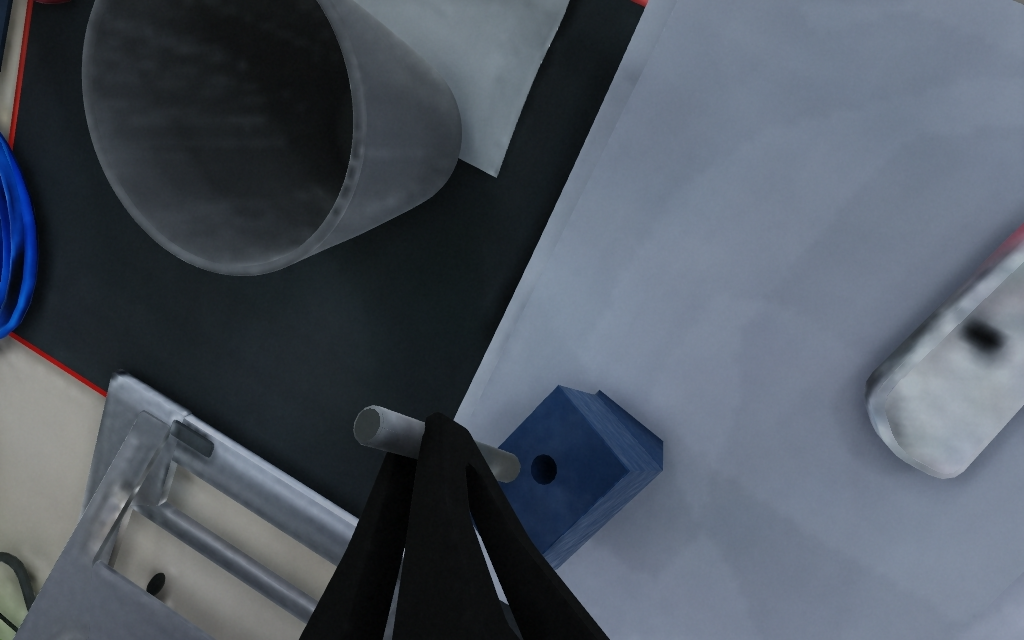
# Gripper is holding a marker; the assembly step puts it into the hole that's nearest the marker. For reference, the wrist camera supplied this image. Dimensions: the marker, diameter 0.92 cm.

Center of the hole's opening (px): (543, 469)
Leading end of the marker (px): (508, 468)
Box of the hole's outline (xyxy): [530, 454, 556, 484]
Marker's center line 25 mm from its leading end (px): (465, 454)
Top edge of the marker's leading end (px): (509, 453)
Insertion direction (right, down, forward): [0.51, 0.22, 0.83]
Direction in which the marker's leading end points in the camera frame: [0.47, 0.36, 0.80]
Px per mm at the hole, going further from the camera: 2.6
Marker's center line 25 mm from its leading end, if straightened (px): (461, 468)
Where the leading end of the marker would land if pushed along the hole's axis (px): (540, 468)
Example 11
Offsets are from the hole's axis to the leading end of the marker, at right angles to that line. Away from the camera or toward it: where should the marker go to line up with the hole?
Toward it
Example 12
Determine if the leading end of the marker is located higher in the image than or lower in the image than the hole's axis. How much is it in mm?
0.5 mm higher
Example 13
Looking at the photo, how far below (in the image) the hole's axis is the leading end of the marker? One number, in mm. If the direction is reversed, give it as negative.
-0.5
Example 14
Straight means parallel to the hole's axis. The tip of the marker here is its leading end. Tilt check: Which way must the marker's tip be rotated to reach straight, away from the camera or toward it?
The tip must be rotated 2° toward the camera.
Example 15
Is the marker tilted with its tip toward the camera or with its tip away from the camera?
It's tilted 2° with its tip away from the camera.
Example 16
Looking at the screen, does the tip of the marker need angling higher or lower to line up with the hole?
Higher
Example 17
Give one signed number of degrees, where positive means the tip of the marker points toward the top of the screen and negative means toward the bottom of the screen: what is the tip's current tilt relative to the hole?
-8
